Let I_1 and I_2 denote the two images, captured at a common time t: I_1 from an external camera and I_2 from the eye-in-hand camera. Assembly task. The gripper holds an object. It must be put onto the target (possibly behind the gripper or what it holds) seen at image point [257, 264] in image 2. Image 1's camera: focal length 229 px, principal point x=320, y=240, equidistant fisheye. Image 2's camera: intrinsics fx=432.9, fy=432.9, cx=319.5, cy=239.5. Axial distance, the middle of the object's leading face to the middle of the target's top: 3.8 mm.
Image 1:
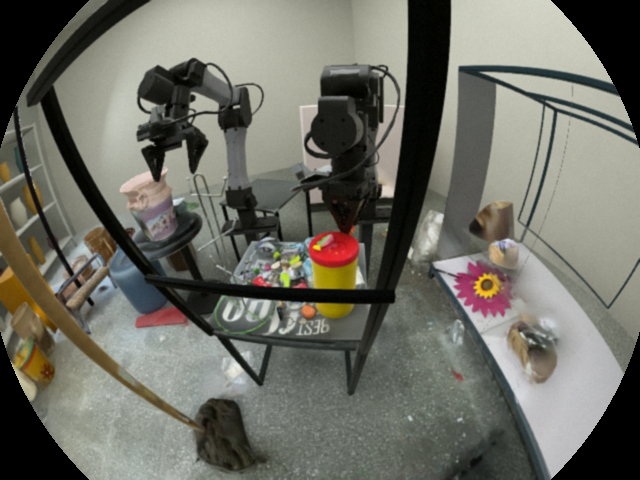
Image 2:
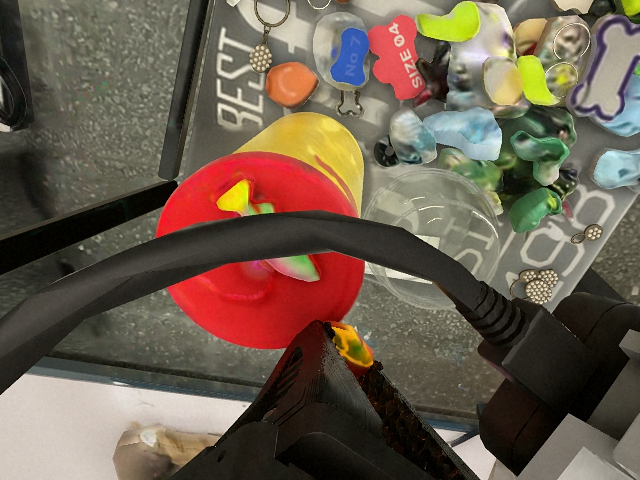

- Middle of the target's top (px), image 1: x=333, y=245
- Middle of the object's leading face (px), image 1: x=347, y=230
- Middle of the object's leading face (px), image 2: x=336, y=347
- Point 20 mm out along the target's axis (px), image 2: x=245, y=289
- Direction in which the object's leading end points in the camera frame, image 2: [0.09, -0.40, 0.91]
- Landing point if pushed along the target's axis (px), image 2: x=337, y=342
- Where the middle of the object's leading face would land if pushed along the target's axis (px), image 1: x=347, y=231

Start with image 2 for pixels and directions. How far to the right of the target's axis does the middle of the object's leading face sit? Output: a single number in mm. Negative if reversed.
40

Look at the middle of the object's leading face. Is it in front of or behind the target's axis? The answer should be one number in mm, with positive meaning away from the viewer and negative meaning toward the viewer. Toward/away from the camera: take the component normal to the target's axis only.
28

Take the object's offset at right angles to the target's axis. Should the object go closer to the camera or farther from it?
Closer

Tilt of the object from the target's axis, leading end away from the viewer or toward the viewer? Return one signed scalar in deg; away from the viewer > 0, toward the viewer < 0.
-0.4

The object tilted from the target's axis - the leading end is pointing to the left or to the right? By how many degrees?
0.2° right
